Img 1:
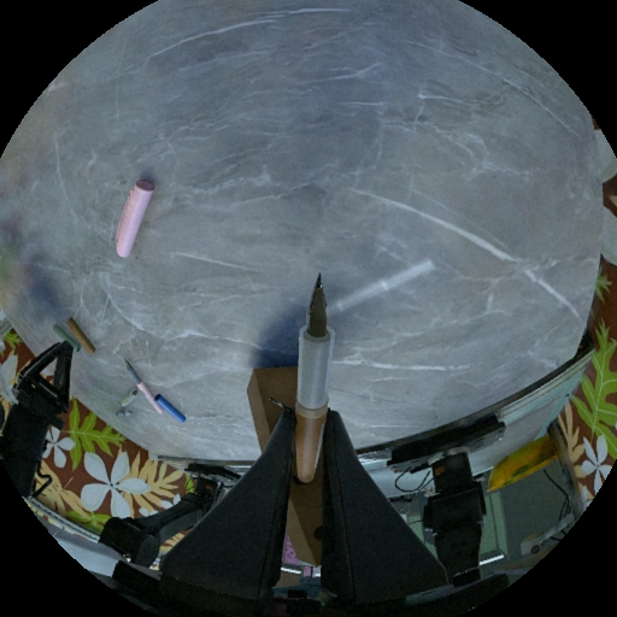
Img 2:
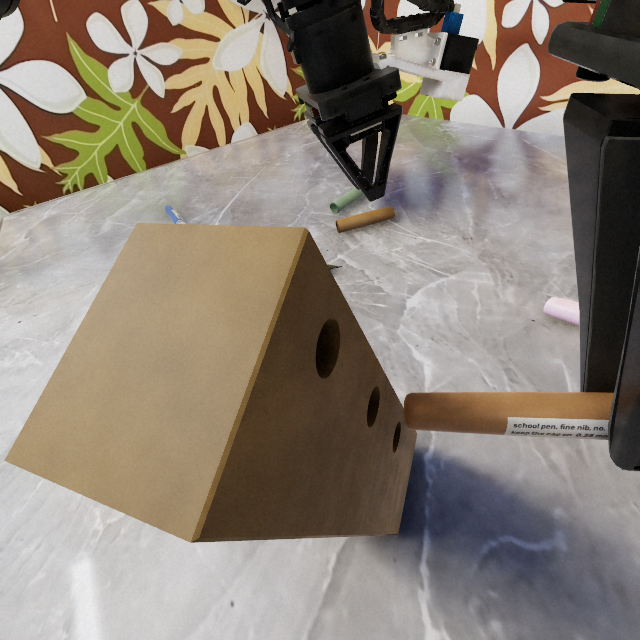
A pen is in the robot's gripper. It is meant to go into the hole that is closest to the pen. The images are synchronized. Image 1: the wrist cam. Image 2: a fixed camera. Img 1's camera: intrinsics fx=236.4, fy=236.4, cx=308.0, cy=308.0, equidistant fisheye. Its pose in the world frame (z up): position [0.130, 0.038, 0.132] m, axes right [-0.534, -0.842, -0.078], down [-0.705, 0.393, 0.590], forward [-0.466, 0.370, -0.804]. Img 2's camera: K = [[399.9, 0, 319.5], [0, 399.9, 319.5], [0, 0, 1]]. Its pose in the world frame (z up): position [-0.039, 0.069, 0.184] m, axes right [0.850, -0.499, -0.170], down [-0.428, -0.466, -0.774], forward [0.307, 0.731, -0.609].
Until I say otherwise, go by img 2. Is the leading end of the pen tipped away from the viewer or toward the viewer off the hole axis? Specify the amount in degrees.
Toward, 18 degrees

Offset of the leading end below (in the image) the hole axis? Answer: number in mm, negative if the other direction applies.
-1
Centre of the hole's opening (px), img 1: (301, 477)
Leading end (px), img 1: (305, 476)
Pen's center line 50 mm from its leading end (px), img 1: (309, 439)
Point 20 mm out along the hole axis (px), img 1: (312, 471)
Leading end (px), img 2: (404, 410)
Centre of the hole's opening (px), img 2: (373, 406)
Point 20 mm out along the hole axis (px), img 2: (449, 422)
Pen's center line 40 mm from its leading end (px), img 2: (561, 414)
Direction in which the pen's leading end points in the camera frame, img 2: [-1.00, -0.01, 0.08]
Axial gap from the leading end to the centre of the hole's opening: 9 mm
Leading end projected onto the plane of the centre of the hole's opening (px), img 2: (373, 404)
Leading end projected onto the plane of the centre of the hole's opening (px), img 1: (301, 478)
